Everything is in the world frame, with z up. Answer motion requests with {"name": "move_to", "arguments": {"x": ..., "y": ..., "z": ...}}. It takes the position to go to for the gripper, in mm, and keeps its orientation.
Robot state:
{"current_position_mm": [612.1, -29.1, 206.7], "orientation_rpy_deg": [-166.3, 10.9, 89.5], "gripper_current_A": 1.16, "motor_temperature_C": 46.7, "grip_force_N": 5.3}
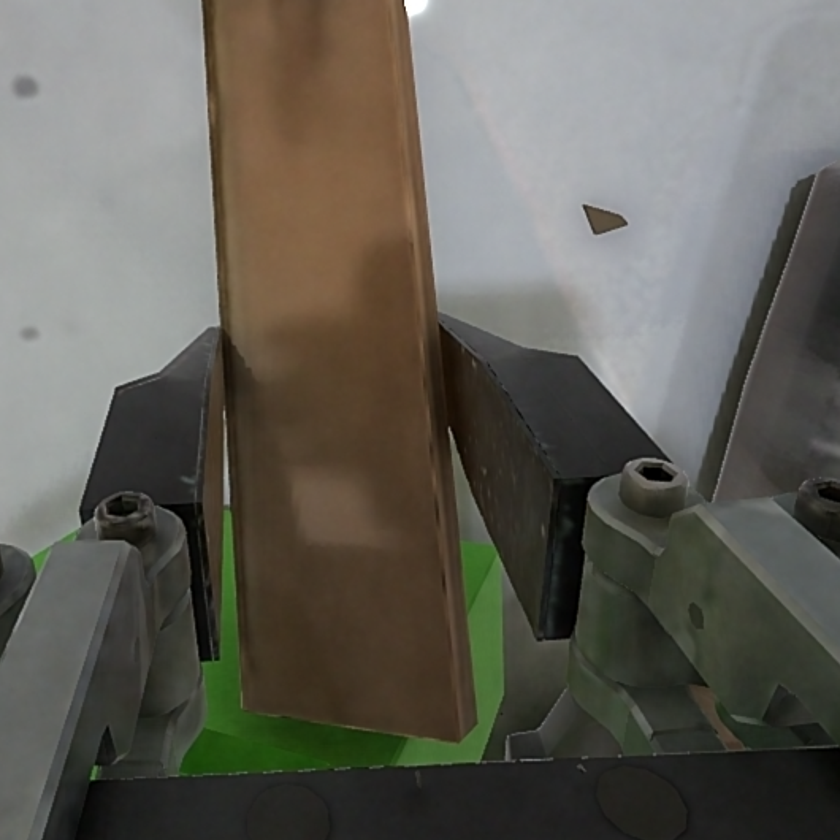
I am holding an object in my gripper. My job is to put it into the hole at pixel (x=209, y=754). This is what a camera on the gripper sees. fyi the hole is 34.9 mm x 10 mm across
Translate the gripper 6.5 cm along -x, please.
{"name": "move_to", "arguments": {"x": 547.1, "y": -29.1, "z": 206.7}}
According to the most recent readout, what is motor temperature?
46.7 C
